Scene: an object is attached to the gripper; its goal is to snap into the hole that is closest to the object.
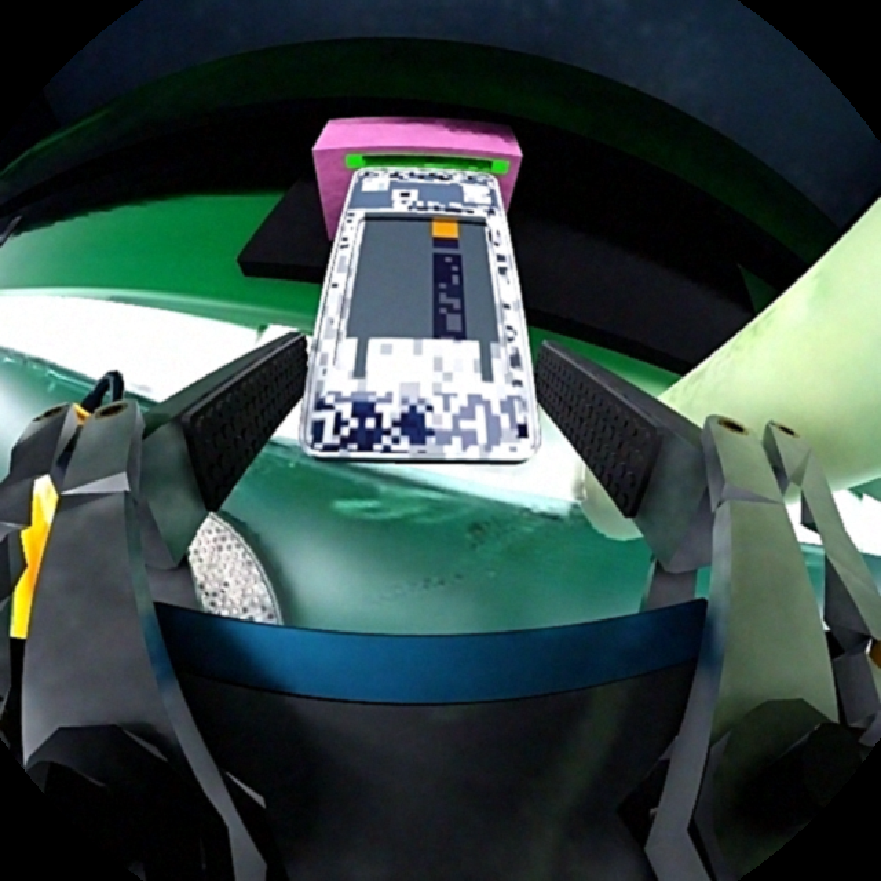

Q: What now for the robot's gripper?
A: Move the object 0.7 mm to the right and 3.8 mm away from the viewer. Then guide it straight in.
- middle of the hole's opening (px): (427, 160)
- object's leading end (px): (426, 172)
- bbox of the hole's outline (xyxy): [362, 155, 493, 170]
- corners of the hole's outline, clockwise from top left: (362, 155), (493, 160), (491, 170), (362, 165)
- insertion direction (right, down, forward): [-0.01, -0.95, 0.31]
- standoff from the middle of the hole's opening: 22.9 mm
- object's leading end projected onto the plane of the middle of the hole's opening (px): (426, 155)
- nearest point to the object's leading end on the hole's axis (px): (427, 178)
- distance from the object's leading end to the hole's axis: 3.9 mm
